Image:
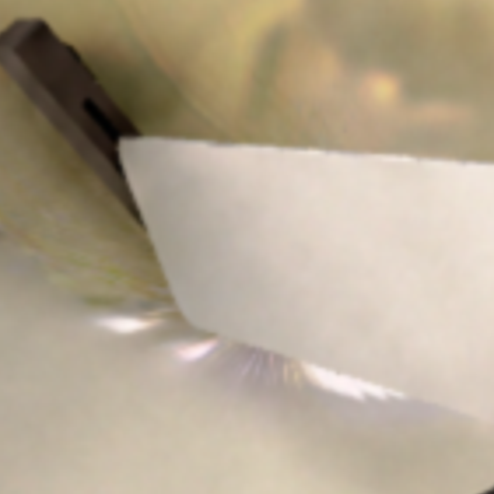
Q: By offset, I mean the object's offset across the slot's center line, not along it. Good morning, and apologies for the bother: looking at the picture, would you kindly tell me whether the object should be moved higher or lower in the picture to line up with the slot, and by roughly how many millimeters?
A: Higher, by 9.7 mm
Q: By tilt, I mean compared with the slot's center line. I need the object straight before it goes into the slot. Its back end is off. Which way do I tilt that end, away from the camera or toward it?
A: Away from the camera.
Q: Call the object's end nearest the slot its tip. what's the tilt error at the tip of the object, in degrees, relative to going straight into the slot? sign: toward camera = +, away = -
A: -3.9°
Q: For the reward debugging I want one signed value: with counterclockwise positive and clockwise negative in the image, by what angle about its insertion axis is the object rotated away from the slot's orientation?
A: -20.1°
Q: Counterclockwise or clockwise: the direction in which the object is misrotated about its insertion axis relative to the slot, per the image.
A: clockwise
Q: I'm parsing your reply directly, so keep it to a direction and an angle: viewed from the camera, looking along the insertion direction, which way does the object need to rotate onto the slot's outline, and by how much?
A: counterclockwise 20.1°
